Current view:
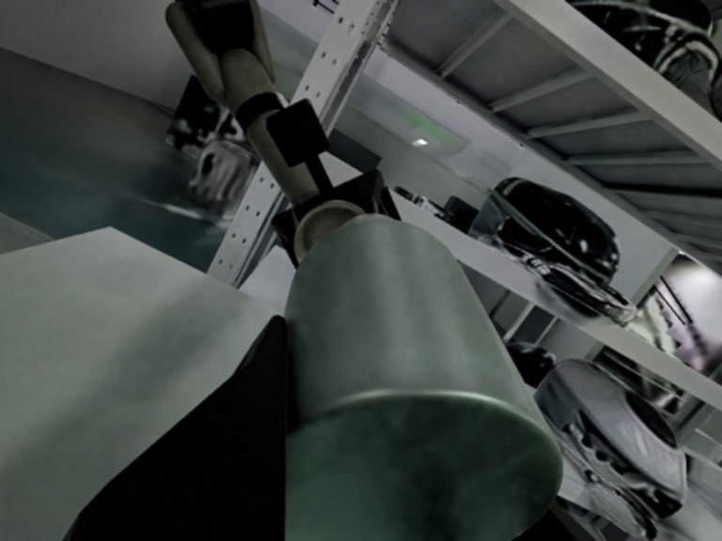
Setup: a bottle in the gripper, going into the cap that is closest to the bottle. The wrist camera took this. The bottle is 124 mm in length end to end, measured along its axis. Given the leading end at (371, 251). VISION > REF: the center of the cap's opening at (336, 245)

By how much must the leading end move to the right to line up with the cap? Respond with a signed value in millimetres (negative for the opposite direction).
-19.9
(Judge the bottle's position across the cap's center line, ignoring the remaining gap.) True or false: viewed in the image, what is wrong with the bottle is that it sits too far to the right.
True
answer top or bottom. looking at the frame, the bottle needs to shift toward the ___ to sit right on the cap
bottom
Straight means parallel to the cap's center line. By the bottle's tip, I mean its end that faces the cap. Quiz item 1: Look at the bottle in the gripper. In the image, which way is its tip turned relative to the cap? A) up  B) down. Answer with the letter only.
A
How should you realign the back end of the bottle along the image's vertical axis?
Tilt it up
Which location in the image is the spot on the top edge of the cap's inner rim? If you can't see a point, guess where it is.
(335, 206)
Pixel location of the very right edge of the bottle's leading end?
(411, 251)
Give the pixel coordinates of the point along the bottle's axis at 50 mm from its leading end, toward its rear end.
(378, 308)
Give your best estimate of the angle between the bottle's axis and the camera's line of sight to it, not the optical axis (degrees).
27°
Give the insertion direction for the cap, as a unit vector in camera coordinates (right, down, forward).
[-0.02, -0.25, 0.97]
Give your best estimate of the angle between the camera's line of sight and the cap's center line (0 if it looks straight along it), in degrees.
11°
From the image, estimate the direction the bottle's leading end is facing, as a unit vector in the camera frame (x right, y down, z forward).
[-0.03, -0.50, 0.86]
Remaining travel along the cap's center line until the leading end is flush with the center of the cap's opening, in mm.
Can't tell exactly when looking along the axis: probably 27 to 50 mm. A side view would settle it.
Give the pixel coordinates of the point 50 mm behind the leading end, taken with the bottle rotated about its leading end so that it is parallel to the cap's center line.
(377, 277)
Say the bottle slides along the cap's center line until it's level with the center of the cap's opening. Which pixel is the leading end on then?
(368, 240)
